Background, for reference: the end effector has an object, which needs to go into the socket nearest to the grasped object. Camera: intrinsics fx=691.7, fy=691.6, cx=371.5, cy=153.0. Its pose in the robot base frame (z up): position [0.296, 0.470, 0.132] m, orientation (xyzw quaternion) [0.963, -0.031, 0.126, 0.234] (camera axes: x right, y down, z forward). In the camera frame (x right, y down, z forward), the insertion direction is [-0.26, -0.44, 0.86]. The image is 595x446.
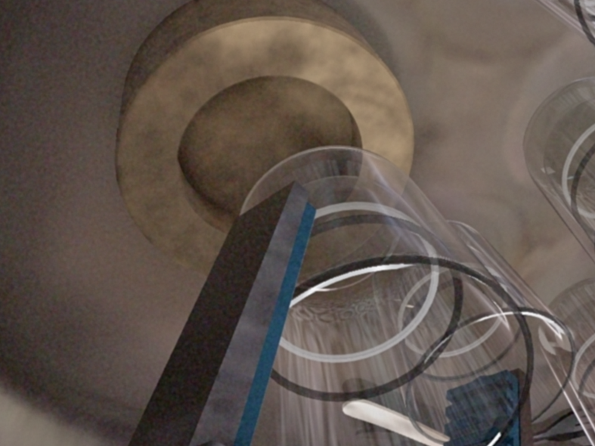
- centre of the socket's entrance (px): (272, 162)
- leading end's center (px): (330, 228)
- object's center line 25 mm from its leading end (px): (347, 283)
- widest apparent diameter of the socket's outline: 187 px
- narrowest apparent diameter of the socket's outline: 163 px
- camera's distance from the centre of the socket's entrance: 19.4 cm
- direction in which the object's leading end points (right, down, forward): [-0.21, -0.40, 0.89]
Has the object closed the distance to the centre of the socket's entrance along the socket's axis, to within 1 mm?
no
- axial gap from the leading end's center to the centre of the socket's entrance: 25 mm
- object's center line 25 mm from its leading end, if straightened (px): (353, 287)
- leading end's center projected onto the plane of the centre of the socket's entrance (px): (312, 181)
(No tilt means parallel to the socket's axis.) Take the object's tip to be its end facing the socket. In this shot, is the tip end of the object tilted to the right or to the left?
It's tilted to the right.
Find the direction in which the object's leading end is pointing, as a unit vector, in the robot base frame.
[0.05, -0.06, -1.00]
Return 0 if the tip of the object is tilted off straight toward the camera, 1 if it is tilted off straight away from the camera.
1
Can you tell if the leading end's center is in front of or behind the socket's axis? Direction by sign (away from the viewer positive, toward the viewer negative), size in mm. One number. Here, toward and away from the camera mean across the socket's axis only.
10
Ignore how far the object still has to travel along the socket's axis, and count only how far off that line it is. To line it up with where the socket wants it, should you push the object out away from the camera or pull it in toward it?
Pull in
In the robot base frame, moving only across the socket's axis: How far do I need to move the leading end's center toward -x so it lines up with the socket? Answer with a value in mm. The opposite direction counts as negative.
11
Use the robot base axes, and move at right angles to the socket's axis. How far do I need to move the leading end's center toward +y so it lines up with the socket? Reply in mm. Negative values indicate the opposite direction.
8
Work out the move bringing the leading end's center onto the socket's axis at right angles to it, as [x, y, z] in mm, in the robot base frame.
[-10.8, 7.6, 0.0]
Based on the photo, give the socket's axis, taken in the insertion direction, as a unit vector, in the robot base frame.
[0.00, 0.00, -1.00]
